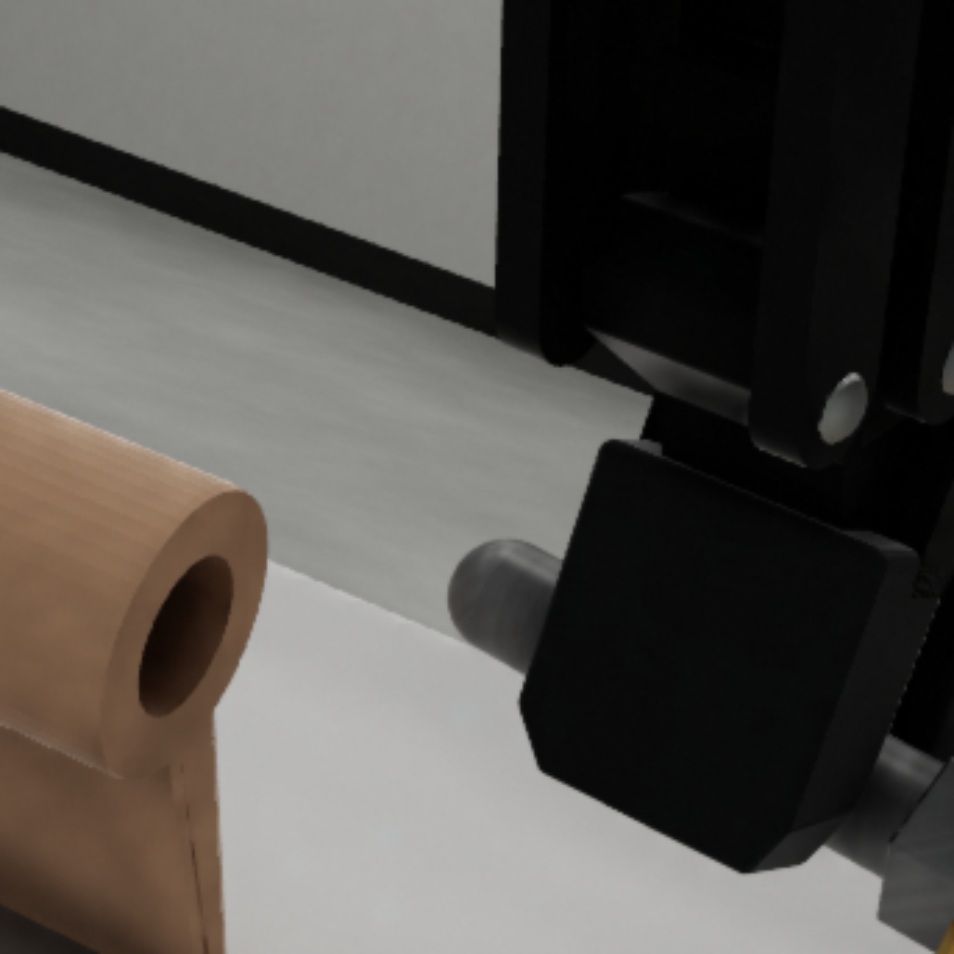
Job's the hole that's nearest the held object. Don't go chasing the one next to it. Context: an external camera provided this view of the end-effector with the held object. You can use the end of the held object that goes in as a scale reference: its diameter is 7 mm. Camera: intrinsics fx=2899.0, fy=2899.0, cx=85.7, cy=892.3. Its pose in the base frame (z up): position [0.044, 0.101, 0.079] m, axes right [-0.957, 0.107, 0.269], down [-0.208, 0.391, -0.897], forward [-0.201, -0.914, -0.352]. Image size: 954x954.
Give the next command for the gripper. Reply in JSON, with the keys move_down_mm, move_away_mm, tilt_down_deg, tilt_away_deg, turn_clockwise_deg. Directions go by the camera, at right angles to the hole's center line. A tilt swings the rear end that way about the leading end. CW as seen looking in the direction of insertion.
{"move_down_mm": 10.2, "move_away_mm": -0.5, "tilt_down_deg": -6, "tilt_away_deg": 12, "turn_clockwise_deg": 0}

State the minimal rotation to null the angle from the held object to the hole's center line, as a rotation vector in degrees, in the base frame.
[2, 2, 13]

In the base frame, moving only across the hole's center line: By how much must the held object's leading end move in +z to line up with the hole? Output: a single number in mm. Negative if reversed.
-10

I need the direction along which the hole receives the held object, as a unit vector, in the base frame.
[0.79, -0.61, 0.00]

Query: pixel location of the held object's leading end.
(462, 572)

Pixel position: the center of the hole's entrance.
(186, 636)

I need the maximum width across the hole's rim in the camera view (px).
174 px

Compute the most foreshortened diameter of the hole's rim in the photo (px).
69 px

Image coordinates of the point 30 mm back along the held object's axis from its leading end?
(875, 800)

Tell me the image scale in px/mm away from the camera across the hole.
6.4

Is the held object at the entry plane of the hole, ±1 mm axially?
No

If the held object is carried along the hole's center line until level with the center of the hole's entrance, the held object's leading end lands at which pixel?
(253, 487)

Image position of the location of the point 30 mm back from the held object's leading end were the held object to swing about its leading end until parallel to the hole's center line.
(929, 764)
